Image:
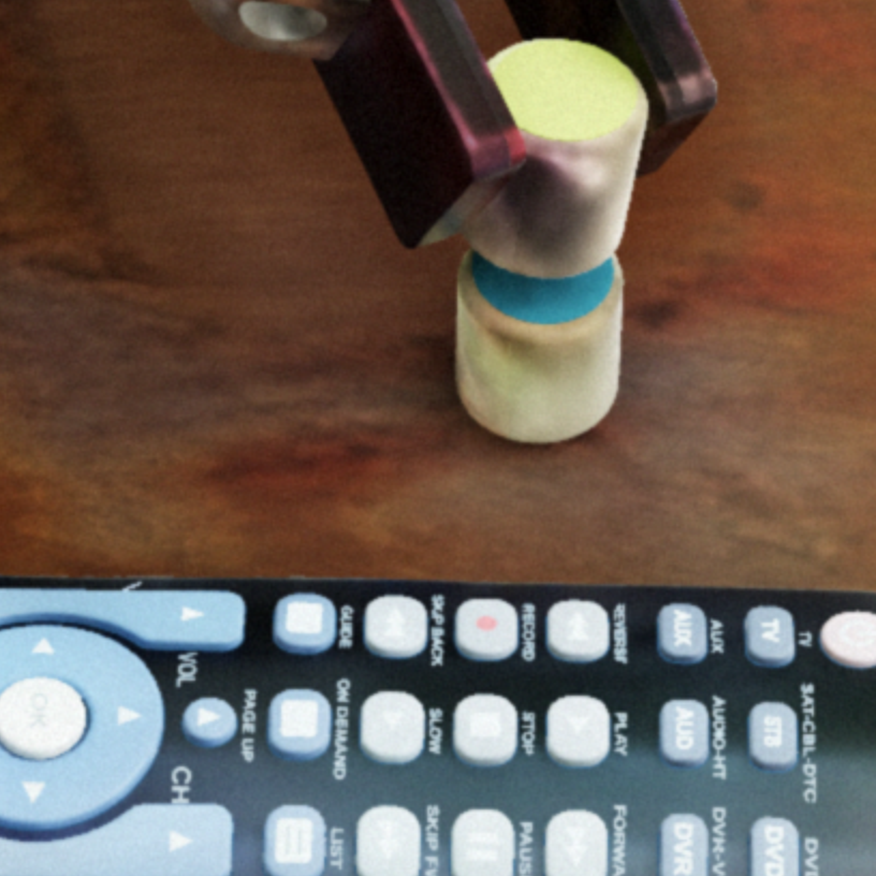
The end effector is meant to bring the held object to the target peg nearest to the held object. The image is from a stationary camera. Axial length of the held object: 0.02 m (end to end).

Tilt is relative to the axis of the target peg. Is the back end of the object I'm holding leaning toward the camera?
No.
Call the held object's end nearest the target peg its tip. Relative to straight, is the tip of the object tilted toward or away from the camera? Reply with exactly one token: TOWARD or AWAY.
TOWARD
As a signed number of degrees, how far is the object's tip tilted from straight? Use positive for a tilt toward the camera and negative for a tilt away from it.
+6.7°
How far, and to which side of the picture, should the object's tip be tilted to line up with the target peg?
7.0° to the right
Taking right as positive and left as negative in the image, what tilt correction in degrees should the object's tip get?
7.0°
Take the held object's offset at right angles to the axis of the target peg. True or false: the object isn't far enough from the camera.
False
